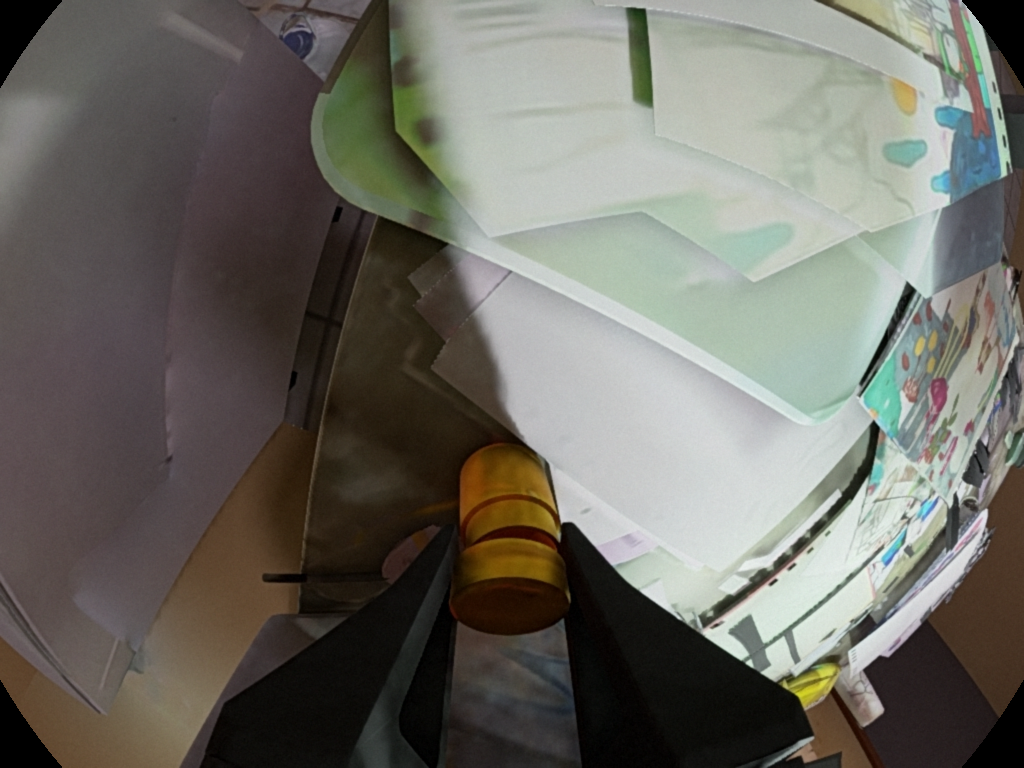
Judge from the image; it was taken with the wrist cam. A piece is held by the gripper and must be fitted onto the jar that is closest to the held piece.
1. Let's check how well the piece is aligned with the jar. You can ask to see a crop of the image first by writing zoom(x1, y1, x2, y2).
zoom(410, 440, 620, 650)
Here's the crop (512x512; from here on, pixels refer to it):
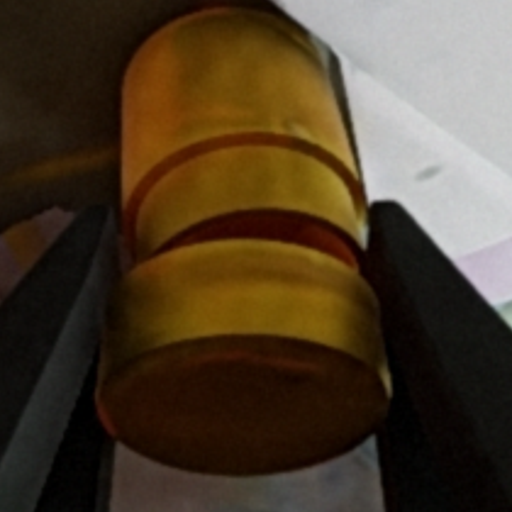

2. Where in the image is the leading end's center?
(242, 326)

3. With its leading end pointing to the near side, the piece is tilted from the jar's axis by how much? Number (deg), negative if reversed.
4

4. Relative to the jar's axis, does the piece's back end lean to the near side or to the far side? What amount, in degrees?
Far side, 4 deg

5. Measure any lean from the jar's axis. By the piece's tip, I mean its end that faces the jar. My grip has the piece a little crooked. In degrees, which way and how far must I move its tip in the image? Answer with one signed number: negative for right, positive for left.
5°

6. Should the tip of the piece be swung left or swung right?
It should be swung left.

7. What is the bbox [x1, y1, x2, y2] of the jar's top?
[137, 208, 369, 360]

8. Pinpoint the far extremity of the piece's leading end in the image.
(253, 396)

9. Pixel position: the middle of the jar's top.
(254, 291)

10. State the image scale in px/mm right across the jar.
9.6

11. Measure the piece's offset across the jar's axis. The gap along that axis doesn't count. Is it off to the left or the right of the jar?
left

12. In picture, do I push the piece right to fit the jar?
Yes

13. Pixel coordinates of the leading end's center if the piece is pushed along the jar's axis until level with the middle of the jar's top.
(239, 304)

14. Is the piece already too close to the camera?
No

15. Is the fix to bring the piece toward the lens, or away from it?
Toward the lens, 1.8 mm.

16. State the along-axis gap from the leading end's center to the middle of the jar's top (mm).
3.2 mm

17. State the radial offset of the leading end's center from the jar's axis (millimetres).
2.5 mm
